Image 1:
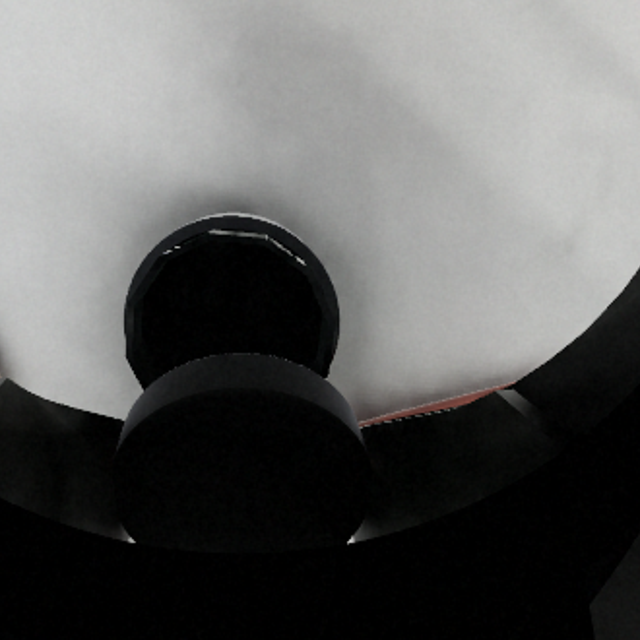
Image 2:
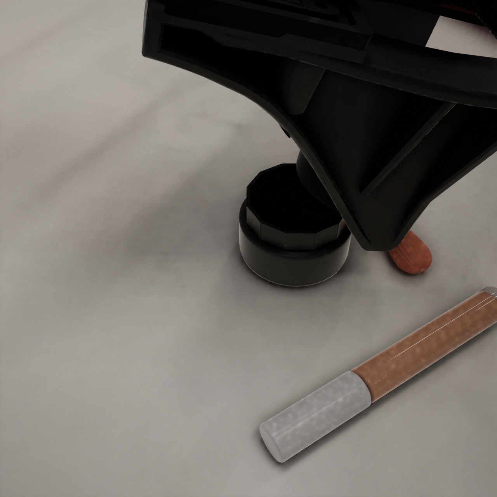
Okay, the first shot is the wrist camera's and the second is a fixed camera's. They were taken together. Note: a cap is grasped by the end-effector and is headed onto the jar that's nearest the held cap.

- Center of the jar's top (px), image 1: x=228, y=340
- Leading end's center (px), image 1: x=241, y=458
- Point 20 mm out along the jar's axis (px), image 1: x=223, y=374
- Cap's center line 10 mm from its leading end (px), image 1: x=241, y=492
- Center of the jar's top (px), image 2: x=298, y=196
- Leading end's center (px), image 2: x=354, y=177
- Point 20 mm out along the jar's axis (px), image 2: x=301, y=155
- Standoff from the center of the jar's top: 5.7 mm
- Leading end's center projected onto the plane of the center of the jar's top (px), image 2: x=352, y=188
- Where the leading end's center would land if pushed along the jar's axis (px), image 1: x=241, y=445
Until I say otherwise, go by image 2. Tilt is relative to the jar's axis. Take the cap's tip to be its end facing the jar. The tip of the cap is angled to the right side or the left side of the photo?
It is angled to the left side.
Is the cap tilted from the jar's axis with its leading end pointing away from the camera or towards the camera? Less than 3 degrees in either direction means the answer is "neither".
Towards
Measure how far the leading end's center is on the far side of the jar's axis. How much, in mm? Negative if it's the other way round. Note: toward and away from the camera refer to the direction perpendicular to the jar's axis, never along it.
8.2
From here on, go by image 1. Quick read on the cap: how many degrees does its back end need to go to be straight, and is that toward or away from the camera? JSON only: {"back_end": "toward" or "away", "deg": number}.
{"back_end": "toward", "deg": 10.9}
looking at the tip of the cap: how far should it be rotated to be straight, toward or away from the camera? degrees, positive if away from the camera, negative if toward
+10.9°
